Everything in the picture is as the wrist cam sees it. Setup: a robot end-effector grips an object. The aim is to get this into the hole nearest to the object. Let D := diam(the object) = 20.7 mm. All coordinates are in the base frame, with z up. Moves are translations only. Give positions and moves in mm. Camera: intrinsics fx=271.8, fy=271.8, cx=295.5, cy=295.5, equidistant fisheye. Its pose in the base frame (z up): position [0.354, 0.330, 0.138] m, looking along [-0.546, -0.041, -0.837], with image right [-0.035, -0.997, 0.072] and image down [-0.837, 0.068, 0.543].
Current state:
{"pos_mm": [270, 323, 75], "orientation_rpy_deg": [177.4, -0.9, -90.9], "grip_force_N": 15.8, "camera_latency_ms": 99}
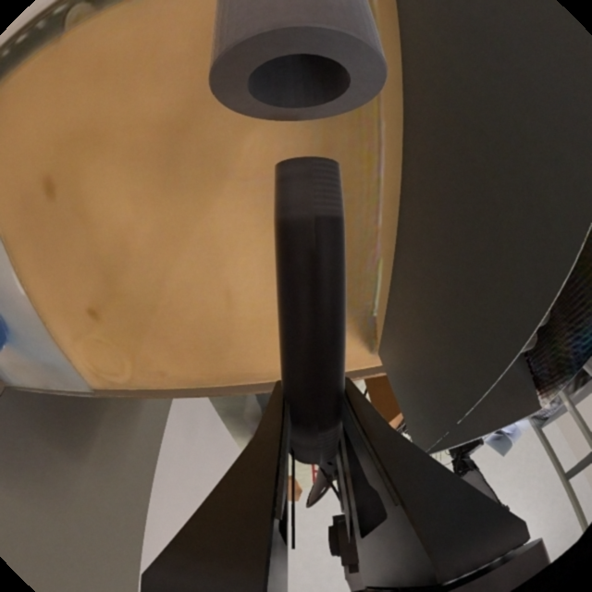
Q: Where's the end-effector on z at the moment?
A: 75
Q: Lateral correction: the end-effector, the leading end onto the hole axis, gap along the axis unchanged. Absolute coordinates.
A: [278, 326, 93]
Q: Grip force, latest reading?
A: 15.8 N
